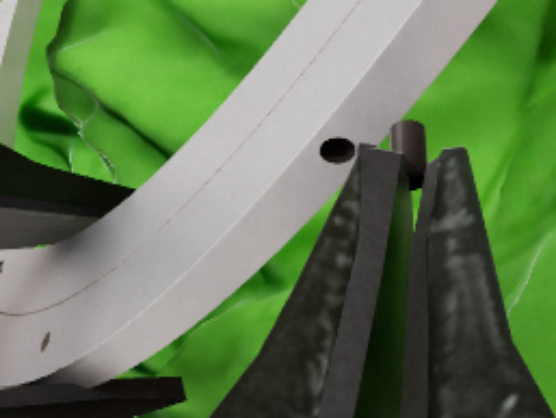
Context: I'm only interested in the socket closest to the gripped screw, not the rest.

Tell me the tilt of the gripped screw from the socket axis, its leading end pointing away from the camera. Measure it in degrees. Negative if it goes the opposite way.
-13

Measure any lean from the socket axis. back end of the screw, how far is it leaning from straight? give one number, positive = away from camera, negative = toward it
+13°

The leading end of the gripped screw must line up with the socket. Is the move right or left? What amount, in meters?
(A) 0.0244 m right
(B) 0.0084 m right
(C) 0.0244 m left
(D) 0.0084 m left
D

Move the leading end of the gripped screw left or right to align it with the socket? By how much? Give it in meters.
Left, 0.0084 m

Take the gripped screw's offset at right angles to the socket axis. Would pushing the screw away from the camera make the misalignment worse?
No

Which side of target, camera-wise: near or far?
Near.
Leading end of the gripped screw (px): (407,130)
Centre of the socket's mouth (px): (337,150)
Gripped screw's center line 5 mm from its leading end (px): (409,166)
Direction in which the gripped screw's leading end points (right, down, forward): [-0.06, -0.85, 0.53]
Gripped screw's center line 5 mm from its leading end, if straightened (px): (410,159)
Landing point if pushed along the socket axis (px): (405,107)
